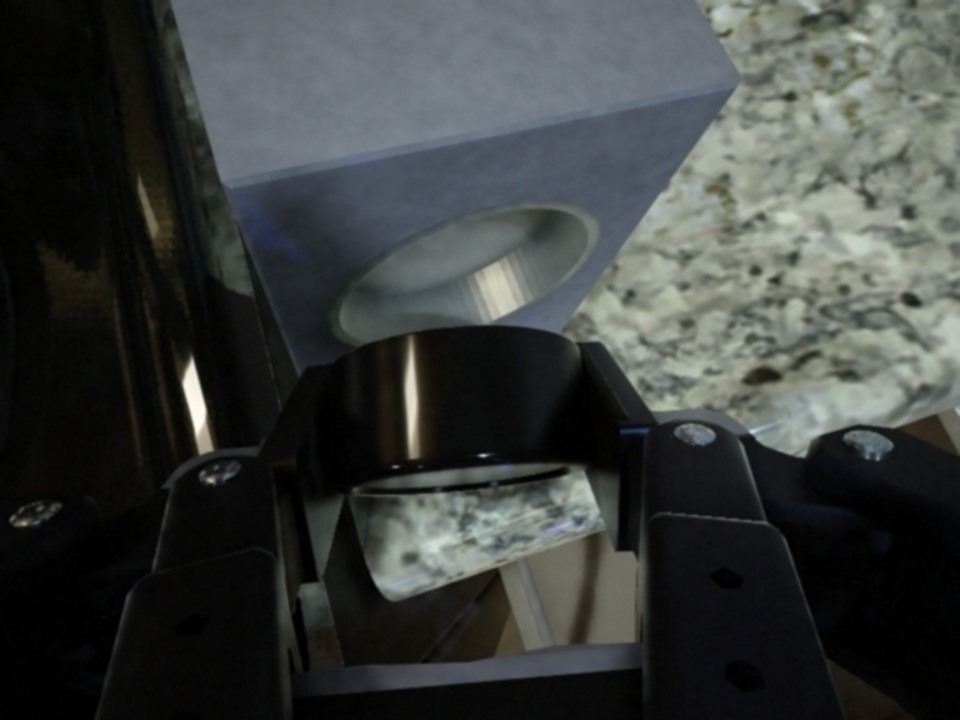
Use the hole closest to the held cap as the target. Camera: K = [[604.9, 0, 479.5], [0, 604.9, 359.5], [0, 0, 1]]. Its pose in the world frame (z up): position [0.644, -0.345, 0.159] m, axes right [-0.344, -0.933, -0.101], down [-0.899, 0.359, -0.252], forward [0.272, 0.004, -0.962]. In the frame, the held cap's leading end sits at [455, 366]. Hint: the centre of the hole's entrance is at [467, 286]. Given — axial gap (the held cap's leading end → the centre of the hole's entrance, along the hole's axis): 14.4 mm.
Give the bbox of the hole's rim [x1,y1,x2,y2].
[340, 209, 588, 344]
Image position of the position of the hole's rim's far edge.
[479, 326]
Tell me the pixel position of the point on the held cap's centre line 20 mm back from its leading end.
[465, 475]
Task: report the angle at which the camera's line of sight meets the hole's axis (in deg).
67°
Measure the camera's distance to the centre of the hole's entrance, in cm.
11.8 cm
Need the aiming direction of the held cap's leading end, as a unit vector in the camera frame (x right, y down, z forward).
[-0.10, -0.95, 0.28]
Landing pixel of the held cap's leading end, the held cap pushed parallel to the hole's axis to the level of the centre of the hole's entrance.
[430, 299]
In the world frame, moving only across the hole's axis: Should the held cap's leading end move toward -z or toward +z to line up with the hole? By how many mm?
-z, 0.5 mm
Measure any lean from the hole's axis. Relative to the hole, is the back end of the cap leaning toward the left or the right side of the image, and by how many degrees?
Toward the left side, 15 degrees
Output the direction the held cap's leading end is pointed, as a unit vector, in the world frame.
[0.97, -0.25, -0.02]
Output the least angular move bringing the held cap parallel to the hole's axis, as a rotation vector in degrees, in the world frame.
[0, -1, 15]
